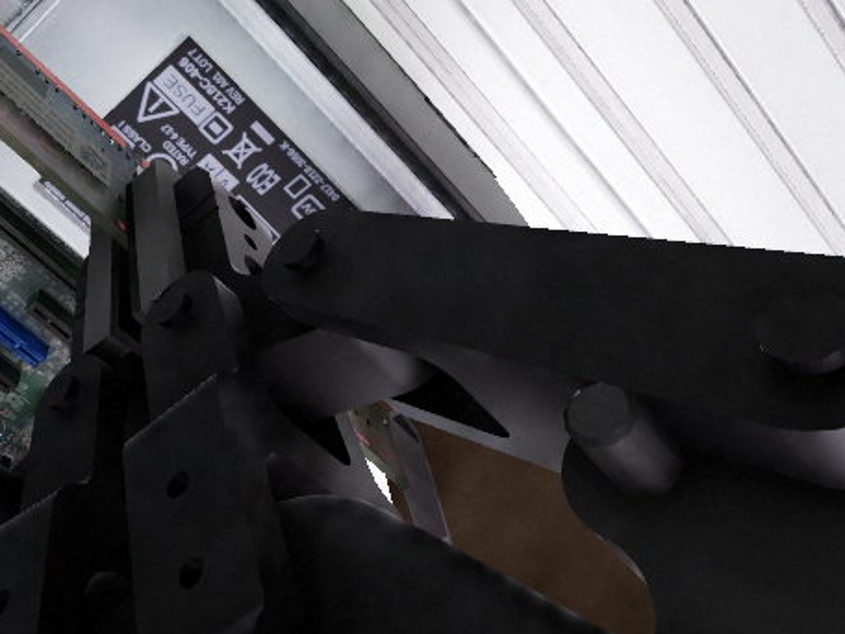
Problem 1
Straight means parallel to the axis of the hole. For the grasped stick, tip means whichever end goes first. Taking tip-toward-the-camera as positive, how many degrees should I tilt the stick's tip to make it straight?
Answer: 6.0 degrees
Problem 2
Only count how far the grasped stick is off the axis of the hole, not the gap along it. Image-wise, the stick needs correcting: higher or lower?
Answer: Lower
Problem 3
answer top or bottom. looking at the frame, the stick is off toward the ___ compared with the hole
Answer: top
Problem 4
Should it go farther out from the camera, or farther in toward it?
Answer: Farther in toward the camera, 10.9 mm.
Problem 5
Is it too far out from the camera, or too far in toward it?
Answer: Too far out from the camera, 10.9 mm.
